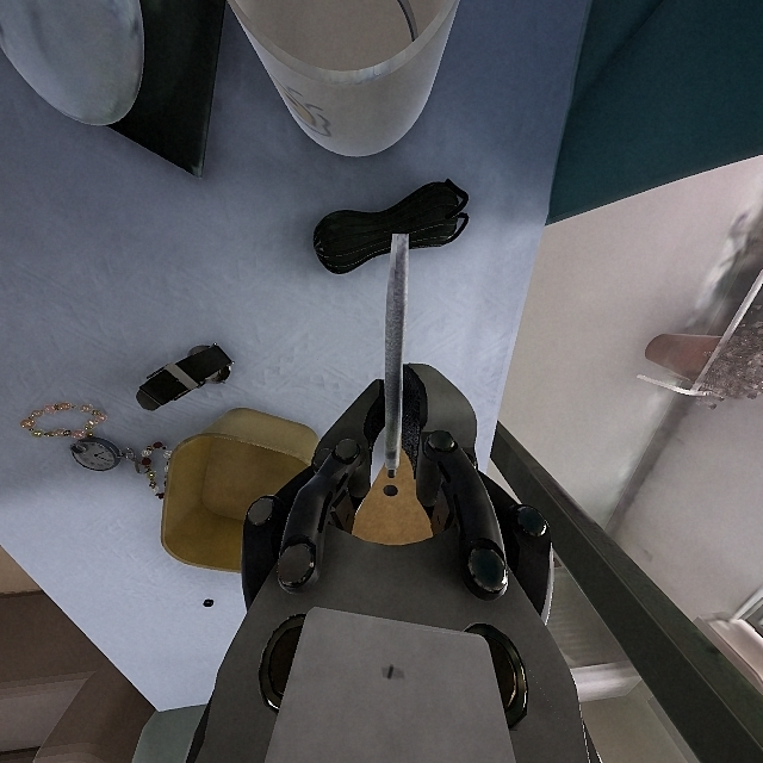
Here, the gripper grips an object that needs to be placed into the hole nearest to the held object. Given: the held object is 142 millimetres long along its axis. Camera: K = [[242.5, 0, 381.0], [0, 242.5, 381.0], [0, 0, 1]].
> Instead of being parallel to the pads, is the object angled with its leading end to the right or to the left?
left
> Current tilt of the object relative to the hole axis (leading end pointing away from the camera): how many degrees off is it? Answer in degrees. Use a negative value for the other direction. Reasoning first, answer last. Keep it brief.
Leading end at (391, 474)
50 mm back along its center line: (393, 418)
If it were straight, that would be at (396, 411)
The difference has a component of 6.8 px nearer to the camera
At about 0.84 px/mm, that's 6.8 / 0.84 = 8.1 mm
Its tail end leans asin(8.1 / 50) = 9° that way, so its leading end points further from the camera
So: 9
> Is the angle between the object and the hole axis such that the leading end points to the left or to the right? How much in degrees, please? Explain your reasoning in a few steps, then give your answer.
Leading end at (391, 474)
50 mm back along its center line: (393, 418)
If it were straight, that would be at (396, 411)
The difference has a component of 2.0 px to the left
At about 1.67 px/mm, that's 2.0 / 1.67 = 1.2 mm
Its tail end leans asin(1.2 / 50) = 1° that way, so its leading end points to the right
So: right, 1°
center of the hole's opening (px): (390, 490)
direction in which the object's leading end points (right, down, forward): [0.00, 0.85, 0.52]
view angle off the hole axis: 44°
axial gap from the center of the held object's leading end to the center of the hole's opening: 18.6 mm
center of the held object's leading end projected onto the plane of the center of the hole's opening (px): (389, 494)
